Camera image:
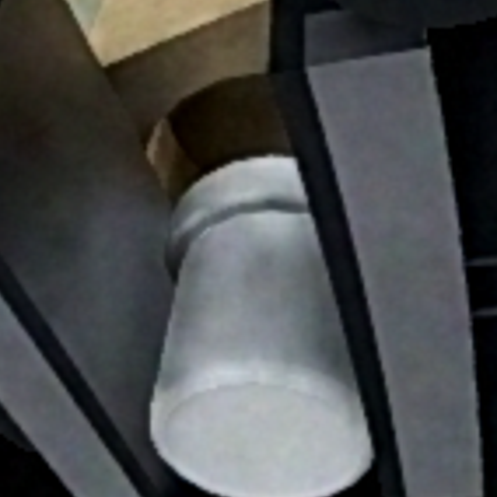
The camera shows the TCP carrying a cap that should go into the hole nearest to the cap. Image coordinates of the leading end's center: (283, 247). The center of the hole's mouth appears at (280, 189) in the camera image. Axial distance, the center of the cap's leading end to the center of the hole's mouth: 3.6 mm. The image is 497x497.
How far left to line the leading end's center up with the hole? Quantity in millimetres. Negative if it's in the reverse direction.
0.8

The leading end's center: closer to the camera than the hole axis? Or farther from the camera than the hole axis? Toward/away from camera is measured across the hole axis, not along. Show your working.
Leading end at (283, 247), hole at (280, 189)
Gap along the axis ≈ 3.6 mm
Pushed straight in, it lands at (286, 216)
Its miss has a component of 26.5 px farther from the camera
Scale that way ≈ 9.34 px/mm
Offset = 26.5 / 9.34 = 2.8 mm
=> Farther

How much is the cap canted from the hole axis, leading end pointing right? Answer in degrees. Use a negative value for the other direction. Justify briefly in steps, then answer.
Leading end at (283, 247)
10 mm back along its center line: (274, 343)
If it were straight, that would be at (271, 346)
The difference has a component of 2.4 px right
At about 13.93 px/mm, that's 2.4 / 13.93 = 0.2 mm
Its tail end leans asin(0.2 / 10) = 1° that way, so its leading end points left
=> -1
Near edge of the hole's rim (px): (290, 72)
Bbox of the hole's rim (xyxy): [144, 71, 419, 286]
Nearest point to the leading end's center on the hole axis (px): (277, 219)
